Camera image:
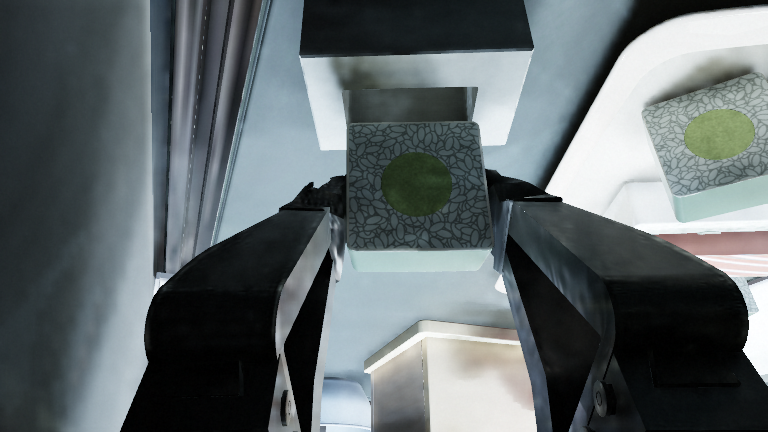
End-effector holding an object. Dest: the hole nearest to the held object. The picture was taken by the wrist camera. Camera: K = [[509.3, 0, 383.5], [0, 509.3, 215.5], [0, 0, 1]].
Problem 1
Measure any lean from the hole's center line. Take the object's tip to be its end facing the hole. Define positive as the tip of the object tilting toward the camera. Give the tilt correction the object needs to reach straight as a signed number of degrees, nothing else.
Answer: -9

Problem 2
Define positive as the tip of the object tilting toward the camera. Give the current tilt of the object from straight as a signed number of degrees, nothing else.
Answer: 9

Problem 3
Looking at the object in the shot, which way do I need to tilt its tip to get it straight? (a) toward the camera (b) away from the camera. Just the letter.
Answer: b

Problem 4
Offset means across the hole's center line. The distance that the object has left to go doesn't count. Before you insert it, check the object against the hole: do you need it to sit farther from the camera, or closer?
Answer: Closer

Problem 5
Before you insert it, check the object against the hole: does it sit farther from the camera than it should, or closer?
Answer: Farther
